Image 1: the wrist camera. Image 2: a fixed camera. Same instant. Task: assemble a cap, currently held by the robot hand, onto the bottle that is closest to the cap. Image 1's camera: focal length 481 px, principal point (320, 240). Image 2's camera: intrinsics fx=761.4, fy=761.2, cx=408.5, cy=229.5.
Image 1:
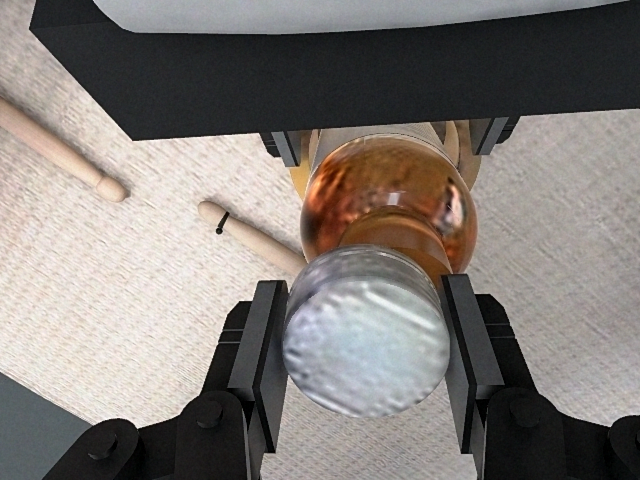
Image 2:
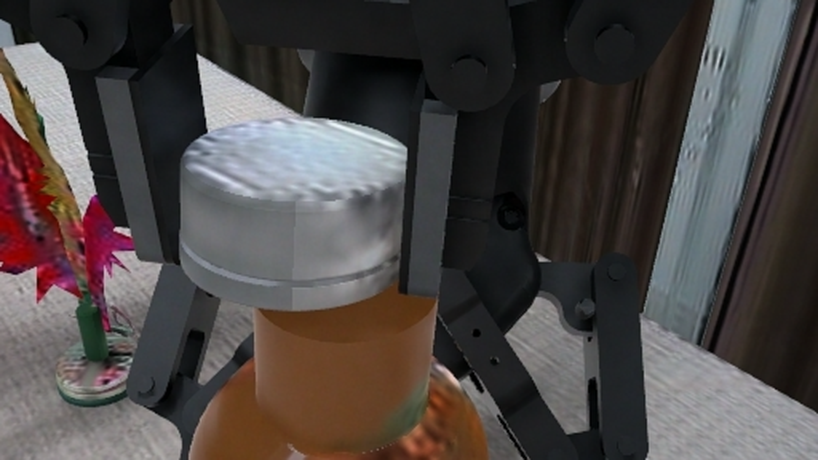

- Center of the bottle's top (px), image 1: (395, 301)
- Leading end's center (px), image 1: (362, 312)
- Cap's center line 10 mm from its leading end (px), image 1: (362, 333)
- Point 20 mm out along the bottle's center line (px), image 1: (399, 348)
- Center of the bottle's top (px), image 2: (346, 283)
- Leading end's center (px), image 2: (297, 250)
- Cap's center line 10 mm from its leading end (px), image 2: (297, 200)
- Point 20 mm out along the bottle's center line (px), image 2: (345, 186)
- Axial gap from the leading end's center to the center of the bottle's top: 6 mm
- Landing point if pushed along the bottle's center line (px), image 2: (298, 277)
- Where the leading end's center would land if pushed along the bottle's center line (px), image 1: (362, 300)

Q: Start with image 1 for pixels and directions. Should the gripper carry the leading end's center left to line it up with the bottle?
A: No

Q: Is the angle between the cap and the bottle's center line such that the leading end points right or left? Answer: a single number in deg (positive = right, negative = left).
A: -1

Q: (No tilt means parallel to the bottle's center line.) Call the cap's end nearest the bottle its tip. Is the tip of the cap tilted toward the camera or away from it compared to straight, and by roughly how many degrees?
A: Away from the camera, 4°

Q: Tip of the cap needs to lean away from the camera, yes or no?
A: No
